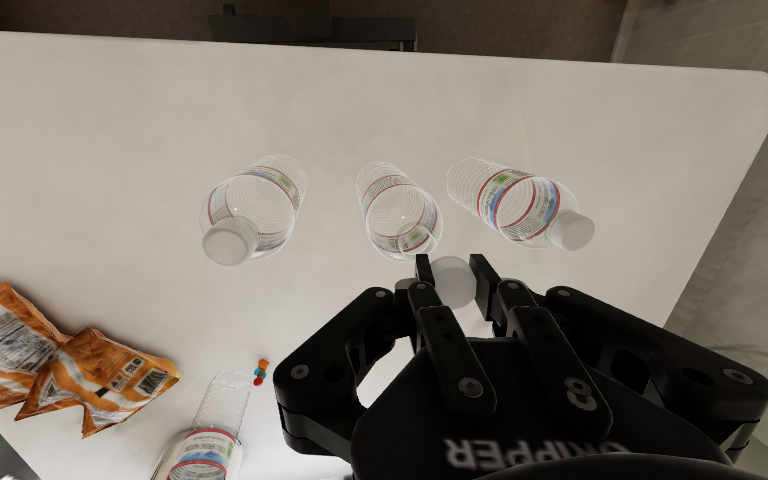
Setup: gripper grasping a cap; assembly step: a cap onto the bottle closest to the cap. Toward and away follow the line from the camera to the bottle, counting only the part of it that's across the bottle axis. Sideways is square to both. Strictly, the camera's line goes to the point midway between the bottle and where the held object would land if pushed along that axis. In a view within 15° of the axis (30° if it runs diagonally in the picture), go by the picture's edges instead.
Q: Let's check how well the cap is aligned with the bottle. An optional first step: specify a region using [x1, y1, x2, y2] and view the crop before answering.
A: [360, 200, 500, 340]
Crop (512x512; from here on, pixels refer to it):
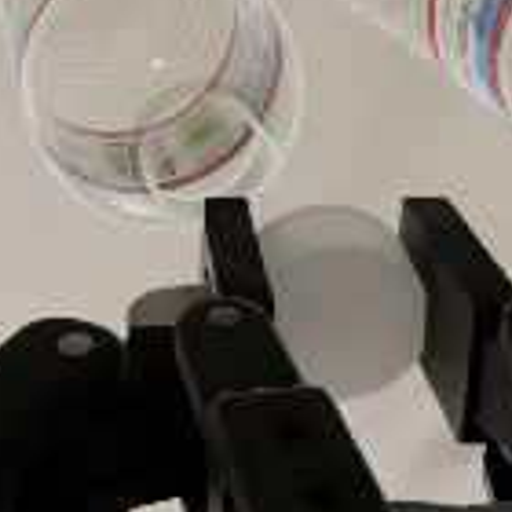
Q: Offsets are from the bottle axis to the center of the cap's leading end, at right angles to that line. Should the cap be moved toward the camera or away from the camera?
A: toward the camera
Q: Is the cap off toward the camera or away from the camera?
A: away from the camera
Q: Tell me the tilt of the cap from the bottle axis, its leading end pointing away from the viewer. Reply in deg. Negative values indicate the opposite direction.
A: 11
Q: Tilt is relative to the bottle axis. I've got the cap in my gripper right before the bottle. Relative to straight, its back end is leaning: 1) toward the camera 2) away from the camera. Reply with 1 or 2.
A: 1
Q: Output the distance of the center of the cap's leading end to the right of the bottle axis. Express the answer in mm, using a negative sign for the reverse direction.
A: 5
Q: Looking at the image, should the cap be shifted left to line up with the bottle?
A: Yes
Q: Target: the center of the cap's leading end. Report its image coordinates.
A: (321, 282)
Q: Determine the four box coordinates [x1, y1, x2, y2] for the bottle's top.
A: [127, 81, 272, 216]
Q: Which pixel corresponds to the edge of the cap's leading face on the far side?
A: (362, 346)
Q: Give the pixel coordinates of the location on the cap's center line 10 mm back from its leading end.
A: (333, 311)
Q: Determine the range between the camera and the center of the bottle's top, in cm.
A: 20.2 cm
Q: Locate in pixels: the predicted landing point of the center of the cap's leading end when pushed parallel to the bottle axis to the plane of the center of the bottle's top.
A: (241, 168)
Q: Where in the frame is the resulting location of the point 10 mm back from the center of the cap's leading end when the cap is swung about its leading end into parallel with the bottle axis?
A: (345, 316)
